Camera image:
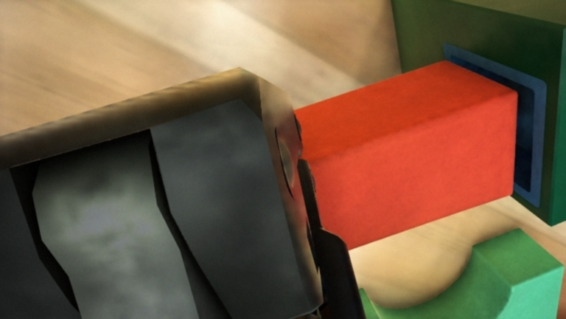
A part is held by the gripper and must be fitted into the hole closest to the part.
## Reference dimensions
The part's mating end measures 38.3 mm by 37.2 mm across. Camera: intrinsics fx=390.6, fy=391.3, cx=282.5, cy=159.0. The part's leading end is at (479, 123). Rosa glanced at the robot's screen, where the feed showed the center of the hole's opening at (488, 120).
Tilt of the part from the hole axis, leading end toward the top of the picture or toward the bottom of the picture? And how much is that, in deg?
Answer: down, 4°
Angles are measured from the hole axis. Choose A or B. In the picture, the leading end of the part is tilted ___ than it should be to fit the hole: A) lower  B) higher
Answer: A
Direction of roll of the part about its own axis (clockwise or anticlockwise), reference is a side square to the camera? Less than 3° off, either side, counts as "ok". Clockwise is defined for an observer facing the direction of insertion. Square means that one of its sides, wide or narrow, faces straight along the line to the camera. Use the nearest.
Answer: clockwise
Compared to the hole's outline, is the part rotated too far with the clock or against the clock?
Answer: against
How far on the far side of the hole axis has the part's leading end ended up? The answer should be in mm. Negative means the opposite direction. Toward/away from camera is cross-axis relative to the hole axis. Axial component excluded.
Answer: 0.1
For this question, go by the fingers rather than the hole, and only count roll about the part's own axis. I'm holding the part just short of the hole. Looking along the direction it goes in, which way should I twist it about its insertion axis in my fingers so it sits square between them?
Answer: Clockwise
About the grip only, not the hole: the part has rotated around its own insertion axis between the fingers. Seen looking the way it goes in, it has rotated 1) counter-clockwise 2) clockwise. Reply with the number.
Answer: 1
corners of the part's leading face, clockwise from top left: (446, 58), (520, 90), (515, 195), (450, 145)
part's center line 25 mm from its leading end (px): (410, 145)
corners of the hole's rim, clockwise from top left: (450, 54), (534, 89), (530, 194), (457, 141)
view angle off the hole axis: 60°
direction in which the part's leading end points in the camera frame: [0.95, -0.31, 0.03]
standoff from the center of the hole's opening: 3.3 mm
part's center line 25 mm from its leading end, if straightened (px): (412, 150)
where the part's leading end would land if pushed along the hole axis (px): (487, 119)
